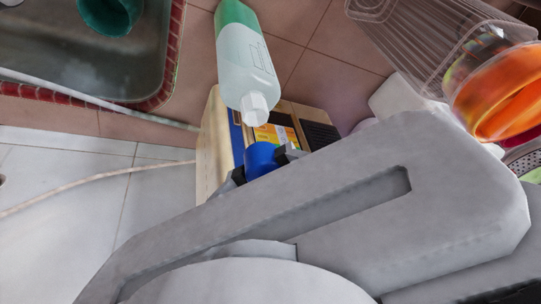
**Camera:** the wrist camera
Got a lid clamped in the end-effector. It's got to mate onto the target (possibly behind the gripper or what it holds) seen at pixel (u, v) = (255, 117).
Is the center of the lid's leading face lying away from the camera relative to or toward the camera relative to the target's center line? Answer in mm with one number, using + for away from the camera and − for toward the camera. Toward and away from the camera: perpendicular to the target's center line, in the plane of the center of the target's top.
13
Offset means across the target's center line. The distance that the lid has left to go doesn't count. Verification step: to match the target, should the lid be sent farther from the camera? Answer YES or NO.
NO
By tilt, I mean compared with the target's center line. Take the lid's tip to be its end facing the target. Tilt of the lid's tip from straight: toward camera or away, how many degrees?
Away, 10°
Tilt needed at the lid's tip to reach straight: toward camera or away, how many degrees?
Toward, 10°
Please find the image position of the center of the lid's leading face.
x=261, y=154
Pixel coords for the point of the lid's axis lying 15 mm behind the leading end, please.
x=263, y=167
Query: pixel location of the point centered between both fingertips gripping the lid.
x=264, y=162
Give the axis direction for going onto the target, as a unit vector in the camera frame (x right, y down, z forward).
[-0.18, -0.77, 0.61]
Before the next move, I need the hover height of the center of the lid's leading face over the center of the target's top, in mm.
30 mm
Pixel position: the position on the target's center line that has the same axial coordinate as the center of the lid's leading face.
x=261, y=144
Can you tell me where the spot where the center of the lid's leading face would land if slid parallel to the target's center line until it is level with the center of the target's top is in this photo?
x=256, y=128
